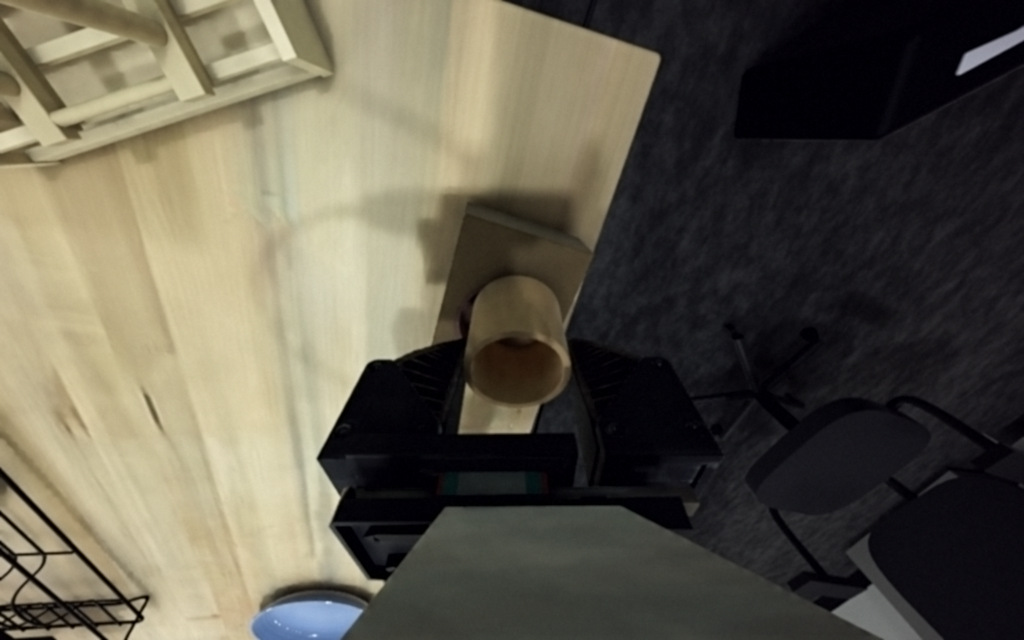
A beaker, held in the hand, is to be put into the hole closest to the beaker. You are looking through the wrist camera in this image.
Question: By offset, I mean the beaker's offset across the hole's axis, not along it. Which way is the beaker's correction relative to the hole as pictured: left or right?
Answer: Left
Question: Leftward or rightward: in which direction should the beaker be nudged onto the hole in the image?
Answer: Leftward
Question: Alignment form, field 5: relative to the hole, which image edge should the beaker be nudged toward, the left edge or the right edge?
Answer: Left edge
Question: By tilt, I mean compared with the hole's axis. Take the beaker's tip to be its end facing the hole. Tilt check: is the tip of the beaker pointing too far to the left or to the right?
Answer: right
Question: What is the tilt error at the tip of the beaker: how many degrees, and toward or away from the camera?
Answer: 6° toward the camera
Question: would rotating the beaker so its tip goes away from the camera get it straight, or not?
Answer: yes
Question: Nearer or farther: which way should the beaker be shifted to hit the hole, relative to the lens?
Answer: Farther
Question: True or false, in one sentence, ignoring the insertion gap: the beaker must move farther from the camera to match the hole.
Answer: True, it must move farther from the camera.
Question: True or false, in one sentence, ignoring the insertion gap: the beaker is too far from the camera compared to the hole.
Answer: False, it is not too far from the camera.
